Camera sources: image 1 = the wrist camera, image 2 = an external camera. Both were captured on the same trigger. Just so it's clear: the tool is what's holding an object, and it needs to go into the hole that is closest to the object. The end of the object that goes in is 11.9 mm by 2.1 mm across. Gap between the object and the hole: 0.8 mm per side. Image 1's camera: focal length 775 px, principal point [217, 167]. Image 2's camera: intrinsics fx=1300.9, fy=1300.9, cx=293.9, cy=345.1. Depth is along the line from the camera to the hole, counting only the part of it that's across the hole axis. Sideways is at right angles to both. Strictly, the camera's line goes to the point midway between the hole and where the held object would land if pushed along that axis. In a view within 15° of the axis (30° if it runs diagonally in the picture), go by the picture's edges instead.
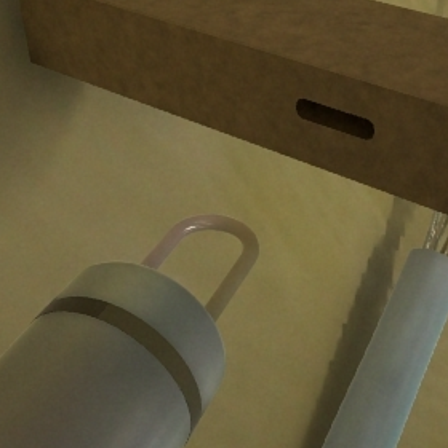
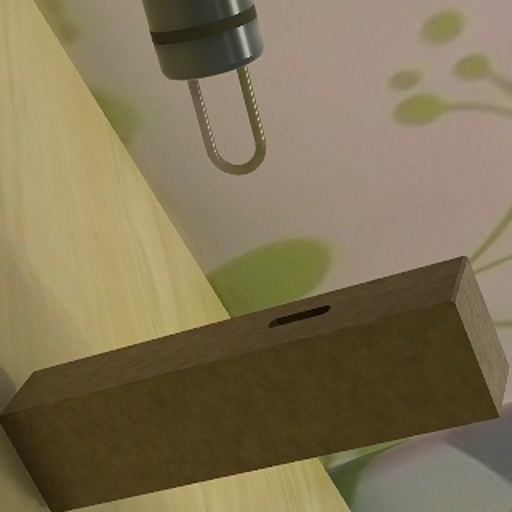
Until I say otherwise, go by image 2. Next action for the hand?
Swing the object's tail end 9° left, pivoting on its leading end. Shift the object 0.0013 m left and 0.0012 m towards the camera. Then push it straight in.
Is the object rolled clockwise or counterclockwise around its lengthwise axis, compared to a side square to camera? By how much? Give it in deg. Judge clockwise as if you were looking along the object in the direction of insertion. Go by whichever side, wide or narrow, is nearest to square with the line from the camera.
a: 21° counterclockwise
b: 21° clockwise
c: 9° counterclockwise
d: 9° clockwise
b
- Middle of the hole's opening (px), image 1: [334, 118]
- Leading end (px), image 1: [231, 219]
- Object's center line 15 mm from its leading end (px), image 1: [175, 293]
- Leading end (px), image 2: [243, 174]
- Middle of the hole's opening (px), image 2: [298, 316]
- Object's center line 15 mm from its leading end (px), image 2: [222, 96]
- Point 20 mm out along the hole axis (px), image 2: [258, 226]
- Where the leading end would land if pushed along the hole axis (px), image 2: [304, 311]
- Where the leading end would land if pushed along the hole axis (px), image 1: [339, 111]
